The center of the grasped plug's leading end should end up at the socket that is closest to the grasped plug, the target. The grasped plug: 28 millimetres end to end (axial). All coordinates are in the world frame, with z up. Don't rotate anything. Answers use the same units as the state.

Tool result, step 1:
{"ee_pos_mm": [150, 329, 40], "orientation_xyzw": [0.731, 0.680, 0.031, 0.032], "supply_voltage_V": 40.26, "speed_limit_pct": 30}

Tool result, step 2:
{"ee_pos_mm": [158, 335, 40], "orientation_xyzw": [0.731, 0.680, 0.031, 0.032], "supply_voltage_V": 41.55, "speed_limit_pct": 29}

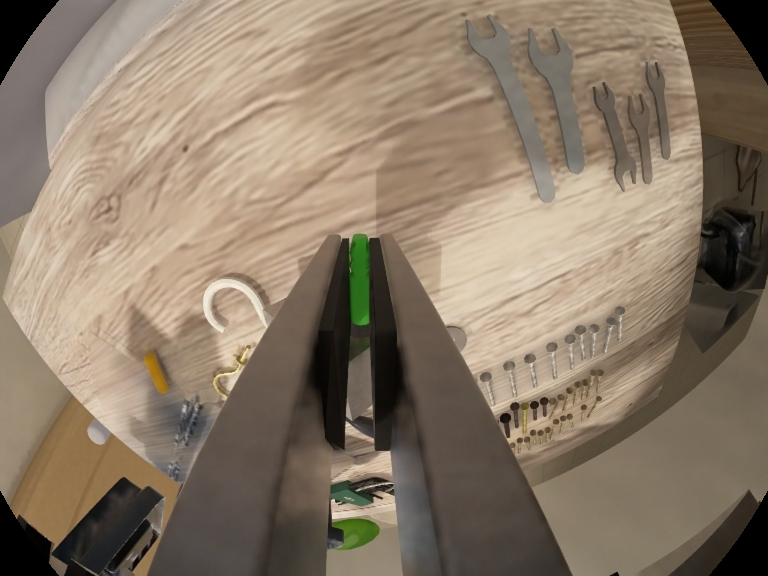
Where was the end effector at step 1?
[150, 329, 40]
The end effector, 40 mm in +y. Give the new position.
[158, 375, 40]
